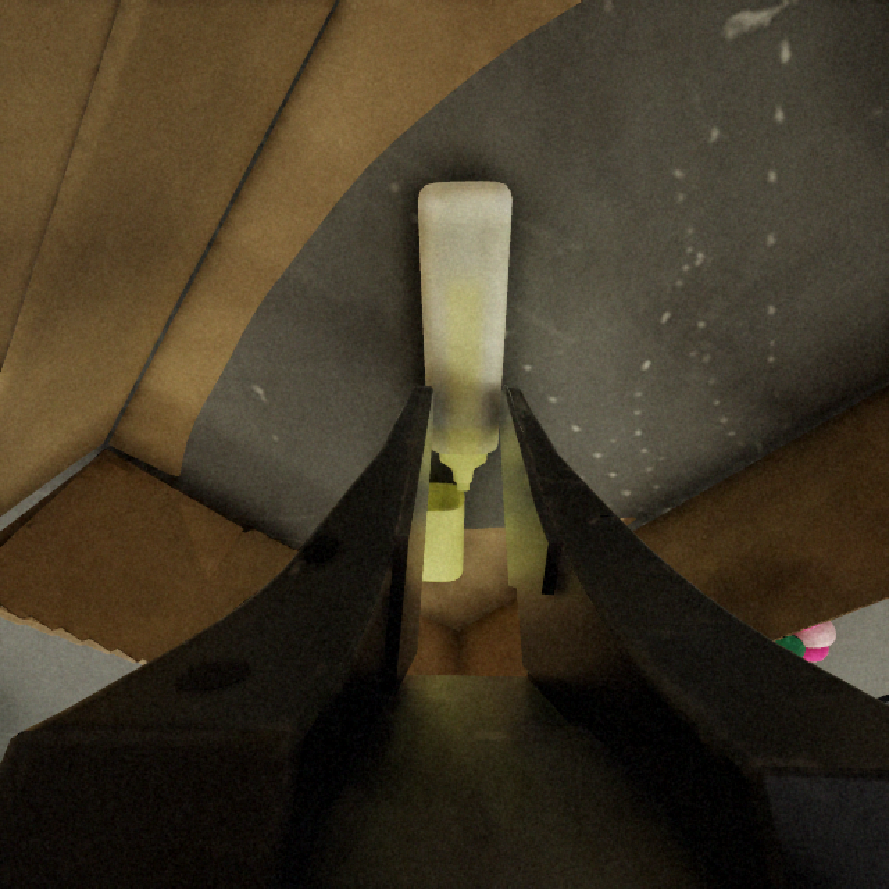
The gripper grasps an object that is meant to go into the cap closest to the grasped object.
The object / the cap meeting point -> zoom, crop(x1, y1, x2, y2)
crop(390, 340, 600, 550)
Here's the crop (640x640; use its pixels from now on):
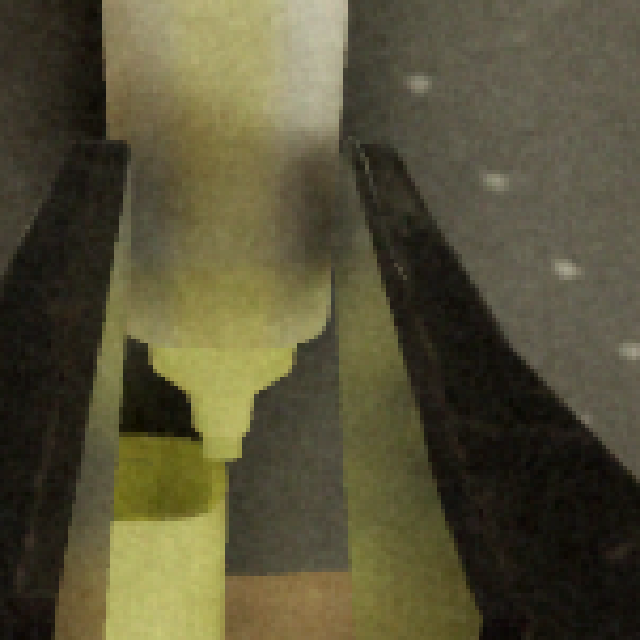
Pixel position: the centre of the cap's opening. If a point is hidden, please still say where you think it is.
(129, 476)
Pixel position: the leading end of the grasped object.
(221, 456)
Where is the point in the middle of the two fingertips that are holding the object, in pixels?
(227, 134)
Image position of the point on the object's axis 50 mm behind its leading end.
(223, 91)
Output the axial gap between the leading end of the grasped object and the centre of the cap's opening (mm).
1.8 mm
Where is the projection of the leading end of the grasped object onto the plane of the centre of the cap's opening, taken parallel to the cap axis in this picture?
(221, 467)
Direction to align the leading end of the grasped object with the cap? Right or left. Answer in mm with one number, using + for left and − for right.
11.3
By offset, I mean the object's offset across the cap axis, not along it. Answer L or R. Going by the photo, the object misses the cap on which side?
R
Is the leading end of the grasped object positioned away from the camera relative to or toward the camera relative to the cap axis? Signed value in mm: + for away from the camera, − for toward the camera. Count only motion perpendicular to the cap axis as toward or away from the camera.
1.3
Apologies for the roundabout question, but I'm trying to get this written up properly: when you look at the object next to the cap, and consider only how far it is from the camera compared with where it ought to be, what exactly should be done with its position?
Move it closer to the camera
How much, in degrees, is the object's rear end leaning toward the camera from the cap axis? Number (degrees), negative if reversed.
1
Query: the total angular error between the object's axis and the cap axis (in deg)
1 degree
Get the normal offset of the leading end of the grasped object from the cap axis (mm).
11.4 mm
